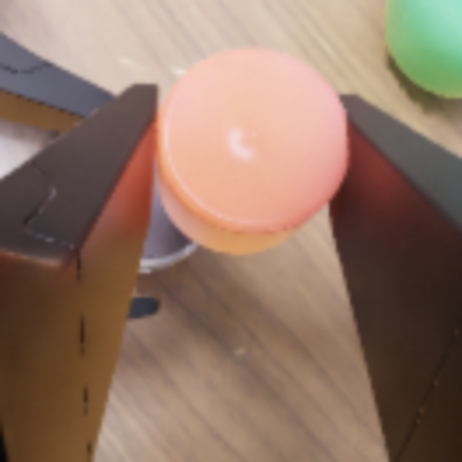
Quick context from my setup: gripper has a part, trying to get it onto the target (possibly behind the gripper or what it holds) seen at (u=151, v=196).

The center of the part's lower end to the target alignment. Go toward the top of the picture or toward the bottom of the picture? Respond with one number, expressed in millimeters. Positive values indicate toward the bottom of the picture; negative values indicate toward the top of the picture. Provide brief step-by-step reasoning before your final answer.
Lower end at (238,174), target at (151,196)
Gap along the axis ≈ 10.1 mm
Pushed straight on, it lands at (226,182)
Its miss has a component of 15.6 px toward the top of the picture
Scale that way ≈ 5.42 px/mm
Offset = 15.6 / 5.42 = 2.9 mm
Final answer: 2.9

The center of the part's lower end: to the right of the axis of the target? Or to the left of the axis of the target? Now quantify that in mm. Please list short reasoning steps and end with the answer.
Lower end at (238,174), target at (151,196)
Gap along the axis ≈ 10.1 mm
Pushed straight on, it lands at (226,182)
Its miss has a component of 75.1 px right
Scale that way ≈ 5.52 px/mm
Offset = 75.1 / 5.52 = 13.6 mm
Final answer: Right, 13.6 mm

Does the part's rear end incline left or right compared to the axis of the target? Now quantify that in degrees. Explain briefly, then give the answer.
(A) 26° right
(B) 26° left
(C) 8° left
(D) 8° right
Lower end at (238,174)
20 mm back along its center line: (251,144)
If it were straight, that would be at (270,152)
The difference has a component of 18.2 px left
At about 6.85 px/mm, that's 18.2 / 6.85 = 2.7 mm
Its rear end leans asin(2.7 / 20) = 8° that way, so its lower end points right
Final answer: C

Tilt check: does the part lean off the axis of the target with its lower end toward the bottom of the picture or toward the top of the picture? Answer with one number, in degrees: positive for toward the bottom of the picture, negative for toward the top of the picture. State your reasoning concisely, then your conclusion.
Lower end at (238,174)
20 mm back along its center line: (251,144)
If it were straight, that would be at (270,152)
The difference has a component of 8.3 px toward the top of the picture
At about 6.85 px/mm, that's 8.3 / 6.85 = 1.2 mm
Its rear end leans asin(1.2 / 20) = 3° that way, so its lower end points toward the bottom of the picture
Final answer: 3
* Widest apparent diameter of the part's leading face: 162 px
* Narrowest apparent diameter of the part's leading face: 155 px
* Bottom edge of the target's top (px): (150,264)
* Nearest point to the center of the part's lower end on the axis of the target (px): (157,189)
